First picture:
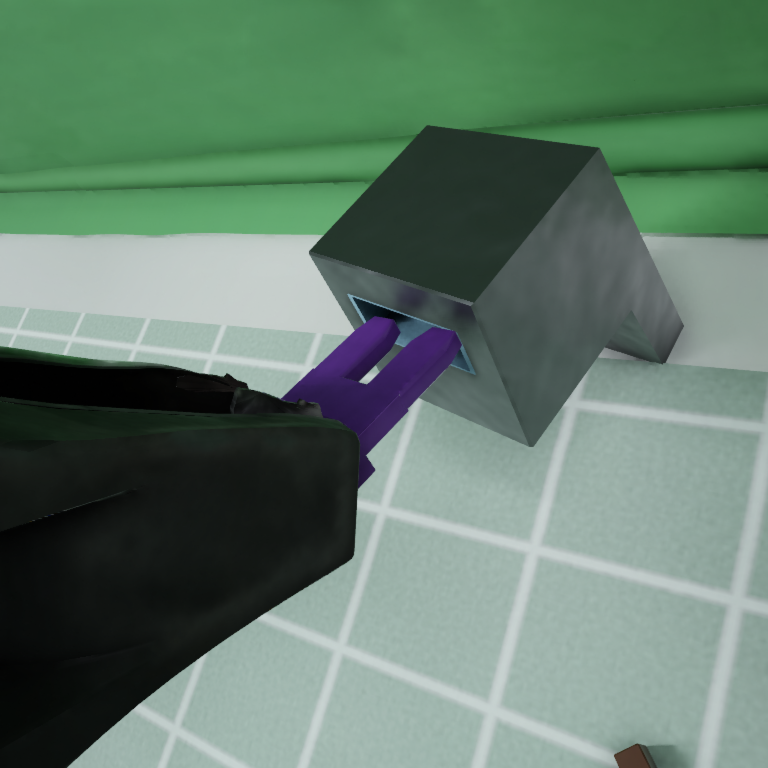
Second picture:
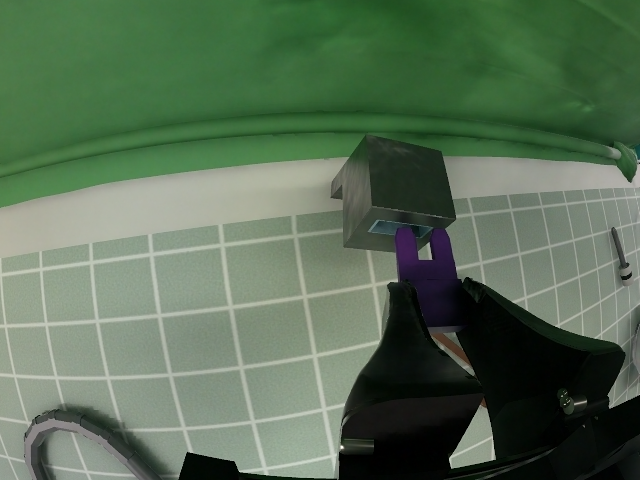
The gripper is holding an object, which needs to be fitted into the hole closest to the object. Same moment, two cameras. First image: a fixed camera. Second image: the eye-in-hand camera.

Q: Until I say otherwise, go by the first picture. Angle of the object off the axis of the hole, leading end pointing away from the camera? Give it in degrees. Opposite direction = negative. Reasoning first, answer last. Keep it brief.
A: If it were straight, the object would be seen about 67° from end-on
It's seen about 64° from end-on
Its rear end leans 67 - 64 = 3° nearer to the camera, so its leading end points further from the camera
So: 3
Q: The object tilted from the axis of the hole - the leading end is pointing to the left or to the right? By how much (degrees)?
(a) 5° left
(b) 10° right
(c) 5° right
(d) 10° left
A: c
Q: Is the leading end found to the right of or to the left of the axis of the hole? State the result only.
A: right
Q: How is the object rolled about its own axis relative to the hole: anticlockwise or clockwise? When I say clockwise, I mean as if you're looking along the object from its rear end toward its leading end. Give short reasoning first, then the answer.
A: Across its leading end, its midline runs from (413, 320) to (422, 336)
Matched to the hole, that would run from (415, 320) to (420, 336)
So it's rolled about 12° anticlockwise
So: anticlockwise
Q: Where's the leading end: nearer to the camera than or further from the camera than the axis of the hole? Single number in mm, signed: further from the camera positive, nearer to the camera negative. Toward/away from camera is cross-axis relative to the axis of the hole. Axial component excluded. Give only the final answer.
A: -9.7
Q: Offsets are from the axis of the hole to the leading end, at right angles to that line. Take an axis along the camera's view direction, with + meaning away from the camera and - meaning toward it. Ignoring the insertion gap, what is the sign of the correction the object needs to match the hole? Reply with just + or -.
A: +
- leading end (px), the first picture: (418, 328)
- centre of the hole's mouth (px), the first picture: (409, 333)
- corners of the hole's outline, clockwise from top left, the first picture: (351, 296), (452, 332), (470, 371), (373, 333)
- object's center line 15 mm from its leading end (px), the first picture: (363, 382)
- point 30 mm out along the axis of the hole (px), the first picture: (313, 448)
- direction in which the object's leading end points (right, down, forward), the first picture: [0.66, -0.66, 0.36]
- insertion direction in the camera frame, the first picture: [0.60, -0.73, 0.31]
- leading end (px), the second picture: (421, 229)
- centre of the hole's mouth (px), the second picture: (400, 229)
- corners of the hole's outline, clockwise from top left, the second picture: (379, 220), (431, 227), (419, 237), (370, 231)
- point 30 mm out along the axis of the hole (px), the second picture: (406, 291)
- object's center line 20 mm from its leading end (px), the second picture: (427, 269)
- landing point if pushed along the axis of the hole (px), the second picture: (420, 225)
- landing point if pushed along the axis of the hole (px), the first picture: (425, 319)
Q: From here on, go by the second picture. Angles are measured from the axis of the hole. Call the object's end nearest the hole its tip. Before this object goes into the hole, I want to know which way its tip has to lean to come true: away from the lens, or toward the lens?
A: Toward the lens
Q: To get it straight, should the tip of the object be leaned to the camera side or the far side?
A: Lean it 6° to the camera side.
